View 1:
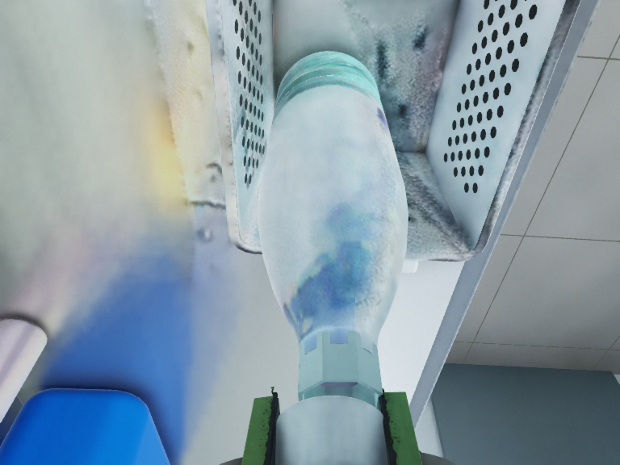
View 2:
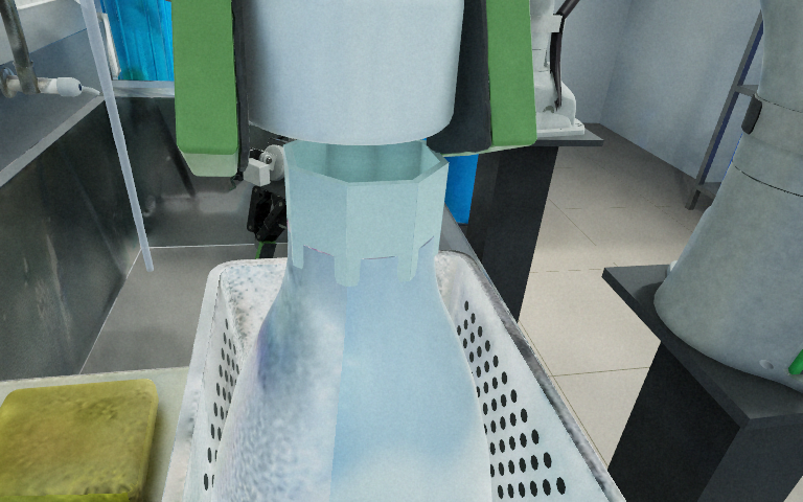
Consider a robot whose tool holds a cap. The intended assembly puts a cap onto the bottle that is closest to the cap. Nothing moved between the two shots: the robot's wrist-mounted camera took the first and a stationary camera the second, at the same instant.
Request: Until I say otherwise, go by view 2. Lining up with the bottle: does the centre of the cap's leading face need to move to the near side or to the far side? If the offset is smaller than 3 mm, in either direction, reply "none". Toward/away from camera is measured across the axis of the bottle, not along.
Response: none
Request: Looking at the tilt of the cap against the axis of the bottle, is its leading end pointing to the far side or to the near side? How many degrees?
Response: 0 degrees
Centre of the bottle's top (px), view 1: (339, 402)
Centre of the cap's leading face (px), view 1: (330, 422)
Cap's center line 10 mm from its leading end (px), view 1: (331, 455)
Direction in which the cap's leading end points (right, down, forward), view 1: [0.01, -0.63, 0.77]
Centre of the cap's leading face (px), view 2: (347, 114)
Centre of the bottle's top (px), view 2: (364, 153)
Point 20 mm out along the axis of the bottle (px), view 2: (368, 30)
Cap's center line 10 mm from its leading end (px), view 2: (348, 51)
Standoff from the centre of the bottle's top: 6.8 mm
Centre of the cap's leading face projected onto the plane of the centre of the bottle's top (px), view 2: (347, 153)
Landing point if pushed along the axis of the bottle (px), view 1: (330, 402)
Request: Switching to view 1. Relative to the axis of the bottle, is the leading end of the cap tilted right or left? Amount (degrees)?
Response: 0 degrees
